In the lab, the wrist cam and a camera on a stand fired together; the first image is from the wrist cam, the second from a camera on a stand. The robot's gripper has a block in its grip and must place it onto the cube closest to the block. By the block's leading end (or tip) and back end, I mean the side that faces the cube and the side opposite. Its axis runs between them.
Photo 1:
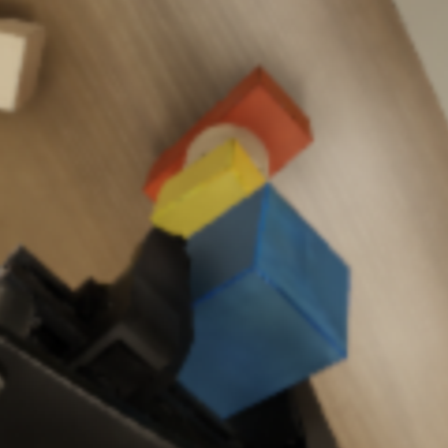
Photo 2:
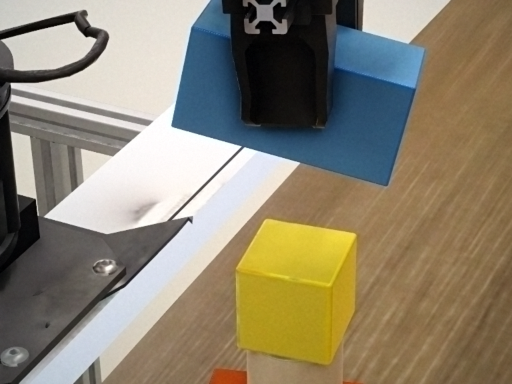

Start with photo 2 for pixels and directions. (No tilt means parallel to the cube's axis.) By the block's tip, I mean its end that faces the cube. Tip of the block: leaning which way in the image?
Left

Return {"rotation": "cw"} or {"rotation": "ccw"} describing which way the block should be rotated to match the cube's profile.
{"rotation": "cw"}

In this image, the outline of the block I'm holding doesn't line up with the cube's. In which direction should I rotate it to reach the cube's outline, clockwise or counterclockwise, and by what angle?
Clockwise, 6°.

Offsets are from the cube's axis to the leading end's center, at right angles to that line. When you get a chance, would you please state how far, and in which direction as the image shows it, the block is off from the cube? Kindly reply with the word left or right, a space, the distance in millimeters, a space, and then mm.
left 2.8 mm

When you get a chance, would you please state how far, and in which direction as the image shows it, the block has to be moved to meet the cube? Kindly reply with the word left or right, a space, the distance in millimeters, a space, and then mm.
right 2.8 mm

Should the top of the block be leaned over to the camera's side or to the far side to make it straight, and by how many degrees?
To the camera's side, 3 degrees.

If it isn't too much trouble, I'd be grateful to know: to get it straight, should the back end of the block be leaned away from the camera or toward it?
Toward

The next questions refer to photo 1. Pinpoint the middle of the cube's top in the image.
[217, 231]

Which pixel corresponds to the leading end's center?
[213, 287]

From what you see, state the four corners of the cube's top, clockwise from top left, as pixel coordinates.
[147, 219], [229, 164], [288, 242], [206, 292]

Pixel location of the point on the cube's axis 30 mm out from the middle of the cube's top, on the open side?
[211, 278]

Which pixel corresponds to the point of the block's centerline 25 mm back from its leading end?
[195, 358]

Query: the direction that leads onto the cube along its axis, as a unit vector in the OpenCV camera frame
[0.16, -0.36, 0.92]

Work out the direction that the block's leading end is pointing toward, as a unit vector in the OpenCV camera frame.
[0.24, -0.53, 0.81]

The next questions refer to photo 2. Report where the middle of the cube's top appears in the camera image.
[297, 250]

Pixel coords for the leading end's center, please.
[288, 135]

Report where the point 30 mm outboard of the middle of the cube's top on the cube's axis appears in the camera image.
[297, 162]

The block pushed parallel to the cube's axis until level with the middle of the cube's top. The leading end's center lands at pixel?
[288, 251]

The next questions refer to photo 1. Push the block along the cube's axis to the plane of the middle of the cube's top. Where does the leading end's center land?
[221, 223]
